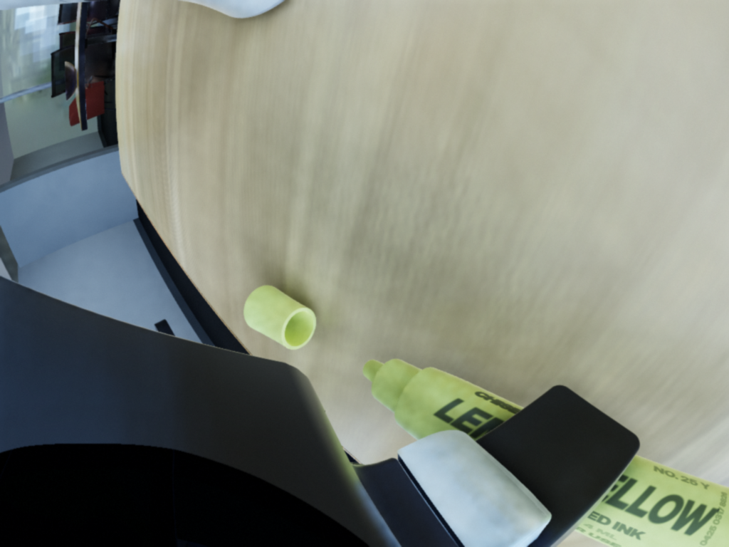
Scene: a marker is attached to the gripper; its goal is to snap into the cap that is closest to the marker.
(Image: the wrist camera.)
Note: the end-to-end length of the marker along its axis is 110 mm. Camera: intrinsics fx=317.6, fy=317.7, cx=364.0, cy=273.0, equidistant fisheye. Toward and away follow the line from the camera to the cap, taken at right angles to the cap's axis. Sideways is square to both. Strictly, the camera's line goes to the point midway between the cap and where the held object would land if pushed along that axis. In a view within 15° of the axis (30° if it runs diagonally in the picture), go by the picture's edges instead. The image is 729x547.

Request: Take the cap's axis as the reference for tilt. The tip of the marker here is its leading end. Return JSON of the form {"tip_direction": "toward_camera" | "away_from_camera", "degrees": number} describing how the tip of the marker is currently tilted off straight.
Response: {"tip_direction": "away_from_camera", "degrees": 9}

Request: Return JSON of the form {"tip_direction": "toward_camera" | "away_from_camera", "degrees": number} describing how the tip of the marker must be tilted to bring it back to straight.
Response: {"tip_direction": "toward_camera", "degrees": 9}

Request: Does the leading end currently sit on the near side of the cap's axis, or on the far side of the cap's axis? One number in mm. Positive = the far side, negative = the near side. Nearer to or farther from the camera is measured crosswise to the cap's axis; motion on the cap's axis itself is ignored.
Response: -5.4

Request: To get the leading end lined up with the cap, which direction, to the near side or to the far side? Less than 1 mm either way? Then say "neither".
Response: Far side

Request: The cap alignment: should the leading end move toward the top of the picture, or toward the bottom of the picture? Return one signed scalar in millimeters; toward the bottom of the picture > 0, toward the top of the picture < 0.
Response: 0.0

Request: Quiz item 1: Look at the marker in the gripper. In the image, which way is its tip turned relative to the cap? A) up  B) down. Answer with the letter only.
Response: A

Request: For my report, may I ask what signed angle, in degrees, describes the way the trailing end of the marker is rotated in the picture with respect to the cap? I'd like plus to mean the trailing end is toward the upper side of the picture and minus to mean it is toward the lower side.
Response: -4°
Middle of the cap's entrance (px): (299, 329)
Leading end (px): (364, 364)
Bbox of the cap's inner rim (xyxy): [284, 311, 313, 346]
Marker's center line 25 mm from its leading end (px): (436, 408)
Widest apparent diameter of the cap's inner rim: 37 px
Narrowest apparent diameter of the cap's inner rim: 25 px
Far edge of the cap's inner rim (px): (310, 335)
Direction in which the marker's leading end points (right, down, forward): [-0.66, -0.23, 0.71]
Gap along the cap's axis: 32.3 mm
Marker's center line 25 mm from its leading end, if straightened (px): (445, 404)
